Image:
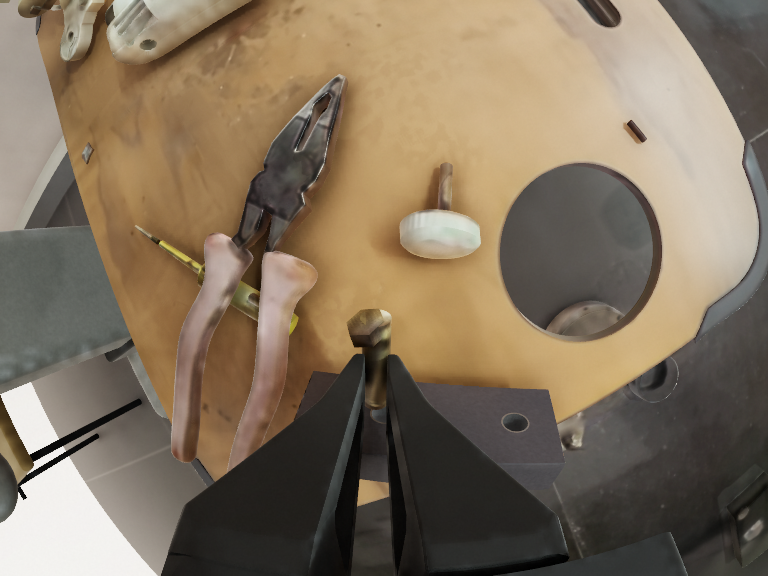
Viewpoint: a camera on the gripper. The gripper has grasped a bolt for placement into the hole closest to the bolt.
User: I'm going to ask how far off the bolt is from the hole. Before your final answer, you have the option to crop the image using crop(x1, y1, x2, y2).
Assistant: crop(290, 330, 410, 450)
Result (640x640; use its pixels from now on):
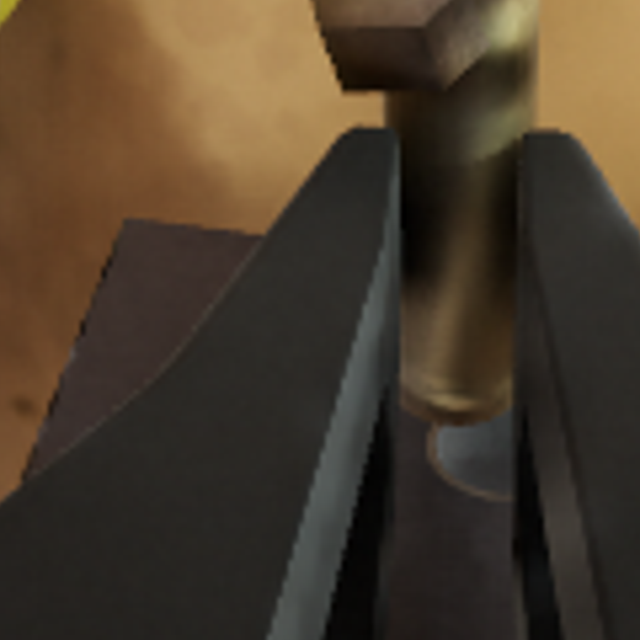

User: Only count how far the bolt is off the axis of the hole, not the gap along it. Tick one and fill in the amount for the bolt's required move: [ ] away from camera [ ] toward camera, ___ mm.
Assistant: Away from camera, 2 mm

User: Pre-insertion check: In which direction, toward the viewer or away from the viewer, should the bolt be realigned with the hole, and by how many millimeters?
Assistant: Away from the viewer, 2 mm

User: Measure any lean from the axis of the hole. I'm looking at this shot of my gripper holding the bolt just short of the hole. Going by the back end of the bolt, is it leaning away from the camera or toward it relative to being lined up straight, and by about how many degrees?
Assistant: Toward the camera, 4°

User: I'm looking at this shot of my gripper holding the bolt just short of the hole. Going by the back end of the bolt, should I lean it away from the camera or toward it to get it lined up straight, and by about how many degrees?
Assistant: Away from the camera, 4°

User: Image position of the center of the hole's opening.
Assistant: (506, 445)

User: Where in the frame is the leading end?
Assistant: (456, 389)

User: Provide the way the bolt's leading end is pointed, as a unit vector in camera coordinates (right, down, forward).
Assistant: [0.00, 0.81, 0.59]

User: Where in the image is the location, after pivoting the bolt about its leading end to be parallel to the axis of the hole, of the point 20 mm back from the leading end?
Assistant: (452, 172)

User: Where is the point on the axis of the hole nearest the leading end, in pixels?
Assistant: (507, 365)

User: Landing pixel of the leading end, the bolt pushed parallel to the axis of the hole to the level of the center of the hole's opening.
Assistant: (457, 469)
